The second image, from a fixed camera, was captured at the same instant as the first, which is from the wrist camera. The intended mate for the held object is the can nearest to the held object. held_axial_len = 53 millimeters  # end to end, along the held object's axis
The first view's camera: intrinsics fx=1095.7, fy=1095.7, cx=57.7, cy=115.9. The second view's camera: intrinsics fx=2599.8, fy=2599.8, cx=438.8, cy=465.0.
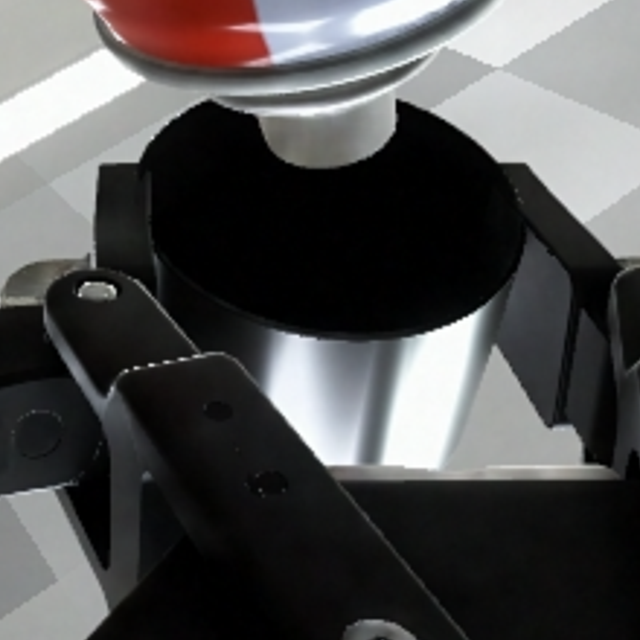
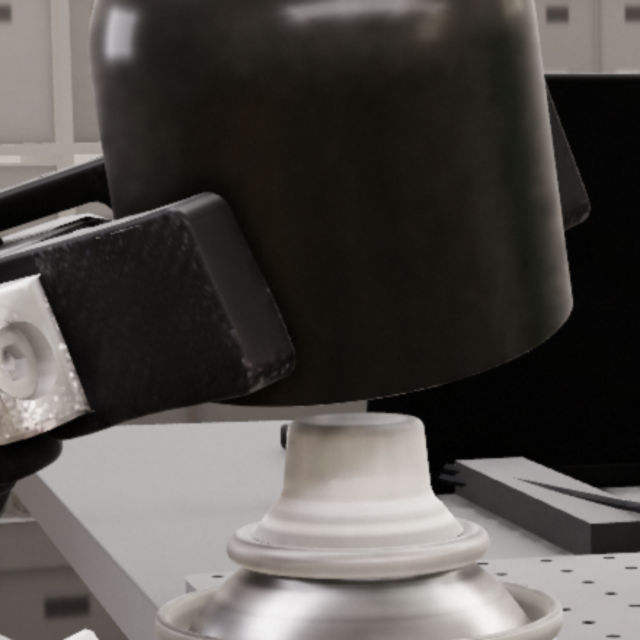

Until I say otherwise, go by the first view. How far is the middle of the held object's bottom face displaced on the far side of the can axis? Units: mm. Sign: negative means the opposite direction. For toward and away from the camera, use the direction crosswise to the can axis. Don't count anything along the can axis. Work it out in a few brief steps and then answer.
The first view: leading end at (323, 192), can at (331, 131)
The second view: leading end at (355, 327), can at (356, 419)
Let g be the gap along the axis, d the offset away from the first view's camera, and s the offset to the right in the first view
s ≈ -2.5 mm
In the first view it looks 8.0 mm out along the axis: 0.81 g - 0.58 d - 0.01 s = 8.0
In the second view it looks 0.1 mm across the axis (right is positive): 0.77 d + 0.63 s = 0.1
Solving: g = 11.4 mm, d = 2.2 mm
So: 2.2

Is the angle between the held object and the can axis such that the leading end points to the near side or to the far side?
Near side

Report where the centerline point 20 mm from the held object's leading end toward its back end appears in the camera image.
(308, 293)

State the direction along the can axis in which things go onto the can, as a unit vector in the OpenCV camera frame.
[-0.29, -0.81, -0.52]

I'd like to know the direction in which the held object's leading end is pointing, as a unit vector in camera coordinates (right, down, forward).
[-0.03, -0.80, -0.60]

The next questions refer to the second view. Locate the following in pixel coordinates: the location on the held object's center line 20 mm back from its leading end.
(331, 167)

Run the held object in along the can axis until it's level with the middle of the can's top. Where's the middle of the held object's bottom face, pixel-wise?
(357, 422)

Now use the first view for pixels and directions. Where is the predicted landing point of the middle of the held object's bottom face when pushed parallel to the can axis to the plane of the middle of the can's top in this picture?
(309, 125)

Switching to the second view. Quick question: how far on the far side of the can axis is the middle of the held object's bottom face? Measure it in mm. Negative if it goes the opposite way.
-3.4
